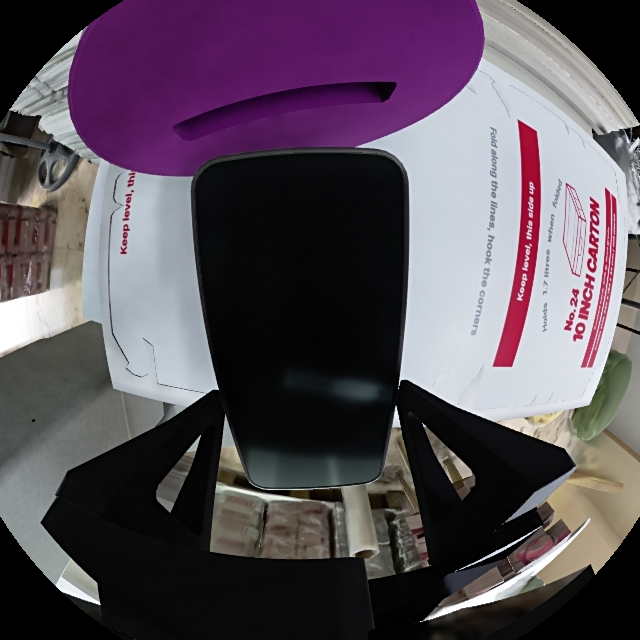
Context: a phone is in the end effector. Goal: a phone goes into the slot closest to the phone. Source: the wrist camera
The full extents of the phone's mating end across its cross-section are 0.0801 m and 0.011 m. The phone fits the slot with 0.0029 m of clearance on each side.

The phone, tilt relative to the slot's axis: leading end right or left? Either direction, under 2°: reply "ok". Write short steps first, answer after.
Leading end at (297, 150)
50 mm back along its center line: (302, 282)
If it were straight, that would be at (327, 280)
The difference has a component of 25.3 px left
At about 2.74 px/mm, that's 25.3 / 2.74 = 9.2 mm
Its rear end leans asin(9.2 / 50) = 11° that way, so its leading end points right
Answer: Right
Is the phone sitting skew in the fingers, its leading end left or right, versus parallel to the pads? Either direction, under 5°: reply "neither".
neither
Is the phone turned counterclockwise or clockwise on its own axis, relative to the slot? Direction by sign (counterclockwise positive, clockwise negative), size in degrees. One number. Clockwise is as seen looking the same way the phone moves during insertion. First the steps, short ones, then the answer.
Across its leading end, its midline runs from (209, 160) to (388, 152)
Matched to the slot, that would run from (208, 159) to (387, 152)
So it's rolled about 1° counterclockwise
Answer: +1
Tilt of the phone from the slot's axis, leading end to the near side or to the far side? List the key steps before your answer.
If it were straight, the phone would be seen about 67° from end-on
It's seen about 72° from end-on
Its rear end leans 72 - 67 = 5° to the far side, so its leading end points to the near side
Answer: Near side
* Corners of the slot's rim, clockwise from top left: (169, 127), (399, 82), (386, 102), (186, 142)
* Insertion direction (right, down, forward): [-0.22, -0.94, -0.25]
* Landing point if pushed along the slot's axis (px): (286, 104)
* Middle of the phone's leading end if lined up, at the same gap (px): (296, 148)
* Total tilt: 11°
